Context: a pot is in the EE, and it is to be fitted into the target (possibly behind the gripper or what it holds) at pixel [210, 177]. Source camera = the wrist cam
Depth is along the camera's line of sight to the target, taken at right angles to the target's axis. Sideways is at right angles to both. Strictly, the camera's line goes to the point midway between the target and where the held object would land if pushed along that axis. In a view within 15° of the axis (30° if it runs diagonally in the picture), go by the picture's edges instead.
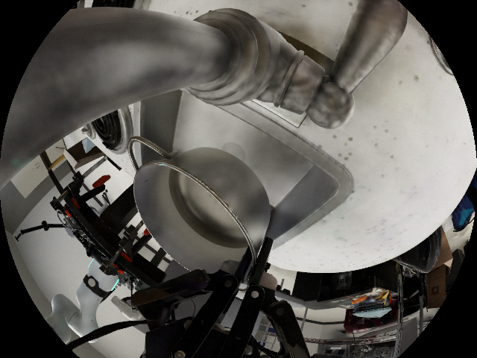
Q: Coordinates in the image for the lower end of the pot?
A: (218, 198)

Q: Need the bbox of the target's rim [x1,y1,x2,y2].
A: [142, 74, 344, 248]

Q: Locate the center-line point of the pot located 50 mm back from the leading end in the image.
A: (189, 227)

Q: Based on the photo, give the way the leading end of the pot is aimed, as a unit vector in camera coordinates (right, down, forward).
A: [0.42, -0.42, 0.80]

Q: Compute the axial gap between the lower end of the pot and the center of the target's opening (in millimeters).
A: 14.2 mm

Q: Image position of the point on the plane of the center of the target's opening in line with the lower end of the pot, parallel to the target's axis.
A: (224, 190)

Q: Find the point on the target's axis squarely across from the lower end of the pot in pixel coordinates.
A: (203, 185)

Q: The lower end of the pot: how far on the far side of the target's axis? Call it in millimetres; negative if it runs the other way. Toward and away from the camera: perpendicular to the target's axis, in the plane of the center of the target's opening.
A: 2.2

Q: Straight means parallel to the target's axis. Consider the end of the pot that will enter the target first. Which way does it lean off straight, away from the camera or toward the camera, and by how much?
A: Away from the camera, 7°

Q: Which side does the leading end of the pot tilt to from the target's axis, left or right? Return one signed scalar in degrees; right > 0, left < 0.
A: 9

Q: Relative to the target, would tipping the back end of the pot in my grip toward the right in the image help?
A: Yes
